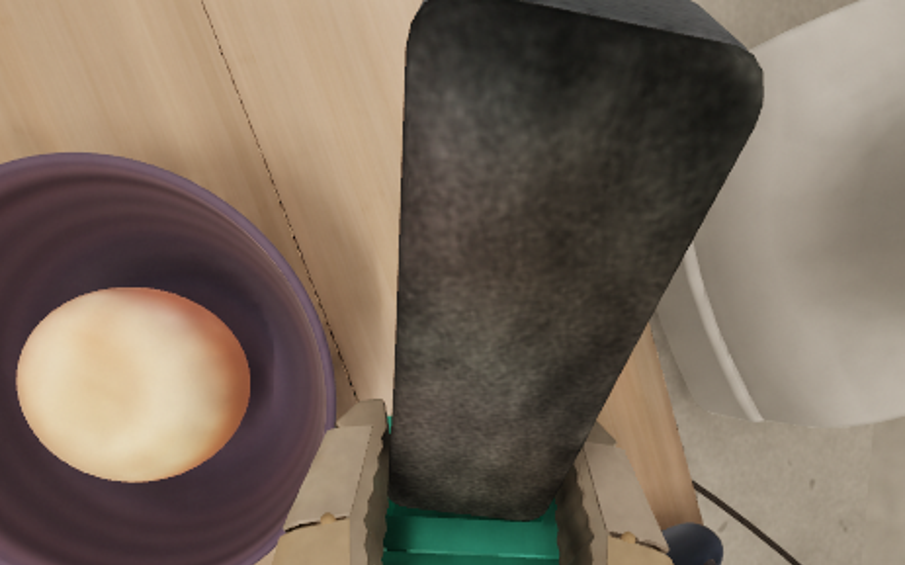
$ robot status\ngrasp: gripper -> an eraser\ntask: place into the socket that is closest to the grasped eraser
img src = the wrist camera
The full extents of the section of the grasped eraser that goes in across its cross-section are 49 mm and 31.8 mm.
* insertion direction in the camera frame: [-0.07, 0.78, 0.62]
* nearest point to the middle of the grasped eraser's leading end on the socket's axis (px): (467, 469)
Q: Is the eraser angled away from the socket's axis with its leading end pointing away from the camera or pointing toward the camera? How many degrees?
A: away, 10.2°
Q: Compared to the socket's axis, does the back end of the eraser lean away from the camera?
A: no
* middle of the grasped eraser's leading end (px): (466, 473)
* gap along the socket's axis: 4.5 mm
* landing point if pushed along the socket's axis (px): (465, 482)
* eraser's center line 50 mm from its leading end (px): (493, 372)
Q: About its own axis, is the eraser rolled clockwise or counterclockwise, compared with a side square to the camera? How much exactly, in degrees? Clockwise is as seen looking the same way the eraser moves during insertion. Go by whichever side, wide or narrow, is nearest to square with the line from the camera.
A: counterclockwise, 9.3°
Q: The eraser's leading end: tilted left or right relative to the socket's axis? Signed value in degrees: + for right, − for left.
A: -5.2
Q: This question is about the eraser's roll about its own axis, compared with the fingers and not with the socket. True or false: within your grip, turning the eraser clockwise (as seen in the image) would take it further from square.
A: True
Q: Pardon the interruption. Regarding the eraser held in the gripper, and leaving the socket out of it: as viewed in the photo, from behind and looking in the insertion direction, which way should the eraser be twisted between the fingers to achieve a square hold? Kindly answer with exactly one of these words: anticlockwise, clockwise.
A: anticlockwise
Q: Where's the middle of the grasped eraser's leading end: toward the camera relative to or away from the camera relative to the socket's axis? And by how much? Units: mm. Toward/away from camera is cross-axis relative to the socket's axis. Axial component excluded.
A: toward, 1.7 mm
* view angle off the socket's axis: 41.3°
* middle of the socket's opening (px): (466, 478)
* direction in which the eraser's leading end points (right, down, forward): [-0.15, 0.65, 0.75]
